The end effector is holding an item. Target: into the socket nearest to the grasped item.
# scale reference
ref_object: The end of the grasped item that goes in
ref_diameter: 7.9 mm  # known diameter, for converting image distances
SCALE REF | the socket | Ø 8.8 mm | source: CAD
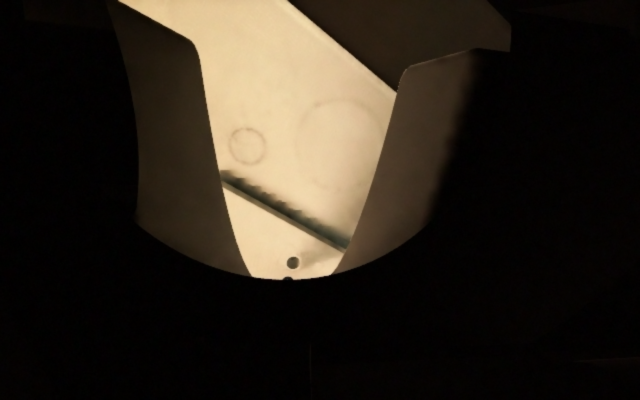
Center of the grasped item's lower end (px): (287, 282)
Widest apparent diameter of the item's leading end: 14 px
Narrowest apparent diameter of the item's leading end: 13 px
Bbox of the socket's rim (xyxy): [286, 256, 300, 269]
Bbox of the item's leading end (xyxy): [280, 276, 294, 289]
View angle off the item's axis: 19°
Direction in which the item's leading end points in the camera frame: [-0.16, 0.01, 0.99]
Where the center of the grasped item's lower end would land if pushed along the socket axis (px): (286, 269)
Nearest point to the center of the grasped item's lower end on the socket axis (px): (295, 275)
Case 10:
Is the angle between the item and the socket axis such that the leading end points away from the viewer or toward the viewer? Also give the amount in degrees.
Can't tell exactly from this view: somewhere between 0° and 42° away. I'd look again from closer, or from another side.
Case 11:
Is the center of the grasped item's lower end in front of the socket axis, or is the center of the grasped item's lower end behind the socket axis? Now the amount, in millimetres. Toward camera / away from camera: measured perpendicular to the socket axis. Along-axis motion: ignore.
3.7 mm behind
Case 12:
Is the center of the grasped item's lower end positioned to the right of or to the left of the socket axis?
Left
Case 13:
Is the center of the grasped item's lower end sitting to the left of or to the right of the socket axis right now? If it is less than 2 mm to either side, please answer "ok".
Left
